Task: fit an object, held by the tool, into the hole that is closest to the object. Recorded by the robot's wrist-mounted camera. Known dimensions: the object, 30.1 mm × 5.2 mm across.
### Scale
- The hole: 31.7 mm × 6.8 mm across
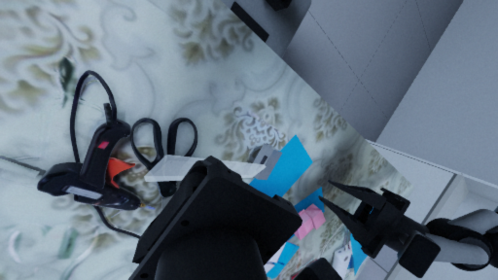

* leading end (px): [258, 171]
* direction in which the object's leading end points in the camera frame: [0.46, 0.15, 0.87]
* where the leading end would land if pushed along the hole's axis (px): [259, 171]
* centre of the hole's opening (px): [261, 164]
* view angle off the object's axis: 25°
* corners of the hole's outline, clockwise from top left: [264, 154], [267, 156], [258, 173], [255, 171]

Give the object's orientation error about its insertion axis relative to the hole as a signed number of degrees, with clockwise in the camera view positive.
23°
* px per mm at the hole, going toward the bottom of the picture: 0.6

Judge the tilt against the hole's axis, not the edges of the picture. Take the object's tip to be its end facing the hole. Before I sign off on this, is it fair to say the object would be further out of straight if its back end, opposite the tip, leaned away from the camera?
No

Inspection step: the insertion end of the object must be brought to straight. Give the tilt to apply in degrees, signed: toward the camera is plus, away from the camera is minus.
3°

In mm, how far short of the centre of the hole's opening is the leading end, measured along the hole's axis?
Unclear from this far: roughly 0 to 12 mm. A closer look would help.

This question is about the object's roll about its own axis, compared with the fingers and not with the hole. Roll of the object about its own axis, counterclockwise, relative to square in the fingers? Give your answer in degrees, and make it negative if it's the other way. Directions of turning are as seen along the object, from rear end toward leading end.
-13
